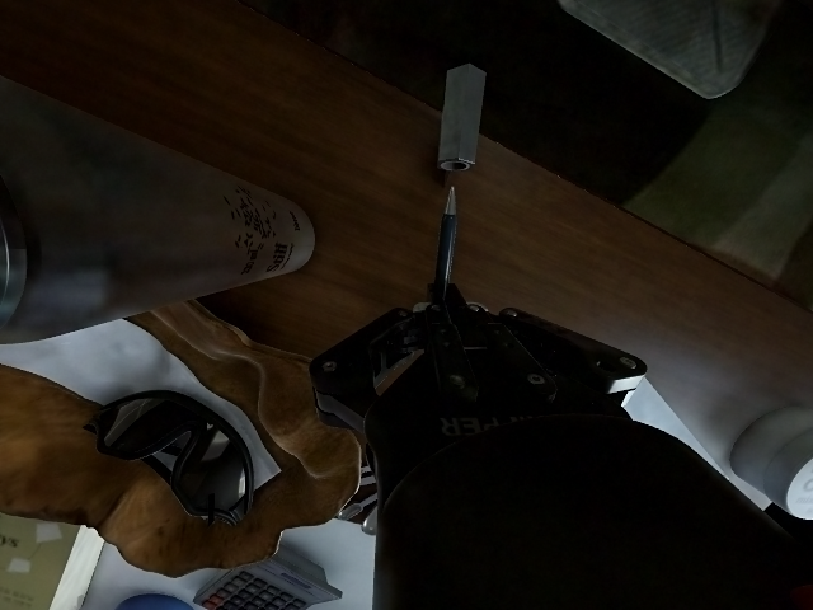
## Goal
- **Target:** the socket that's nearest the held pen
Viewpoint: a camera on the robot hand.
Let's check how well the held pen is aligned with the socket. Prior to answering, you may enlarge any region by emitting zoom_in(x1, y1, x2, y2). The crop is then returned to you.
zoom_in(410, 140, 540, 270)
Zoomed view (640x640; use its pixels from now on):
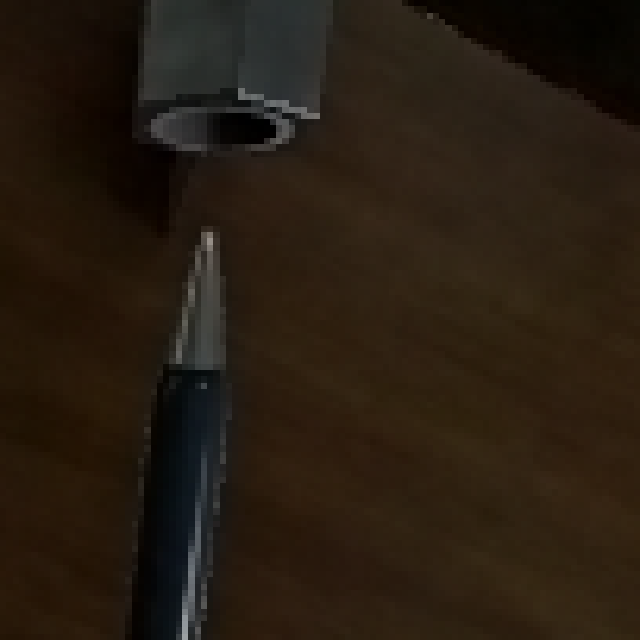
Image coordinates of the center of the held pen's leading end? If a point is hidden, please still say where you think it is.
(209, 225)
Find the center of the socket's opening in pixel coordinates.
(220, 130)
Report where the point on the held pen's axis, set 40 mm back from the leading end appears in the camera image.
(171, 565)
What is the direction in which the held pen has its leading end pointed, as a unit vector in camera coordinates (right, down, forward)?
[0.03, -0.88, -0.48]
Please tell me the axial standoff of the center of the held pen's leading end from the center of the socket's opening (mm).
9 mm
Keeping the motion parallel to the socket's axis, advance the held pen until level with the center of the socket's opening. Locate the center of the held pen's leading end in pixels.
(219, 135)
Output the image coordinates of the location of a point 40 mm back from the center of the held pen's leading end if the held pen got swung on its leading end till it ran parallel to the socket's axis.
(170, 578)
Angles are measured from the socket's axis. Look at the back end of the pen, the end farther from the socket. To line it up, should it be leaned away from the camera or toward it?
Toward it
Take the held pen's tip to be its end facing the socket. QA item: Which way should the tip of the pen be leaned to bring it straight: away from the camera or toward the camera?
The tip should be leaned 14° away from the camera.
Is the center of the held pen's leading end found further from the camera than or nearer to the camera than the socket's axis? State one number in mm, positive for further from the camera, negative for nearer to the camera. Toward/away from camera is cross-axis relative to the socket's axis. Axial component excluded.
+2
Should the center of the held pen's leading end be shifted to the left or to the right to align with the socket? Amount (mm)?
0 mm
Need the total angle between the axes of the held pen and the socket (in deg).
14 deg
